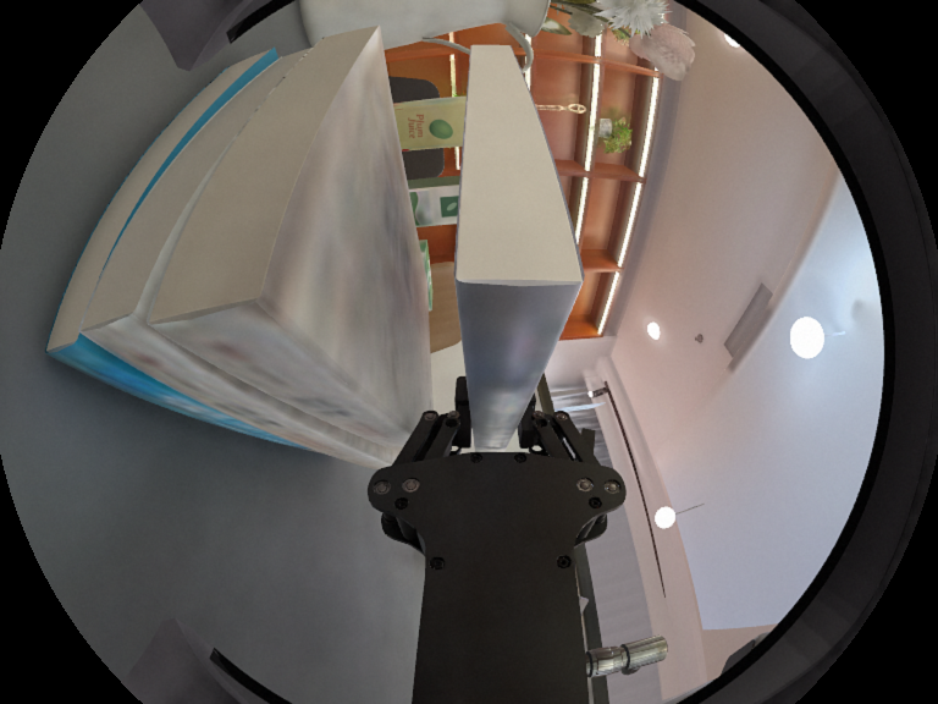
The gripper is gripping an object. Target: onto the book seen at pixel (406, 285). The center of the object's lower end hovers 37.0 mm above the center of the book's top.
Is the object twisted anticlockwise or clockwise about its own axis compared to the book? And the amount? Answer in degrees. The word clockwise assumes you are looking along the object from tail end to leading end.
Clockwise, 3°
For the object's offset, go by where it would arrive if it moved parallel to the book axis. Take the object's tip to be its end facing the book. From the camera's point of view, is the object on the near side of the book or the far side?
The far side.
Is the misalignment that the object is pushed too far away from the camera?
Yes
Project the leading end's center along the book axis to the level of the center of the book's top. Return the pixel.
[411, 288]
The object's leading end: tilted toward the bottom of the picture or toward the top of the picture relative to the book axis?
Up
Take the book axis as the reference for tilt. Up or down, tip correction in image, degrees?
Down 4°
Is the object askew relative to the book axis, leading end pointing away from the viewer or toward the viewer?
Away
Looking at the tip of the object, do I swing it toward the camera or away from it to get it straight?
Toward
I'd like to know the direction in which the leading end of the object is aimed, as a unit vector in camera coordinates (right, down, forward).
[-1.00, 0.00, 0.04]
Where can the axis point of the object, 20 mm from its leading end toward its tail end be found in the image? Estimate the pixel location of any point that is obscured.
[508, 283]
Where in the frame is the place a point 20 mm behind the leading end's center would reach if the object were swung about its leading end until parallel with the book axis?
[508, 280]
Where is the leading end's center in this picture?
[474, 283]
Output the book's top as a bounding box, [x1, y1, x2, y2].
[258, 23, 436, 452]
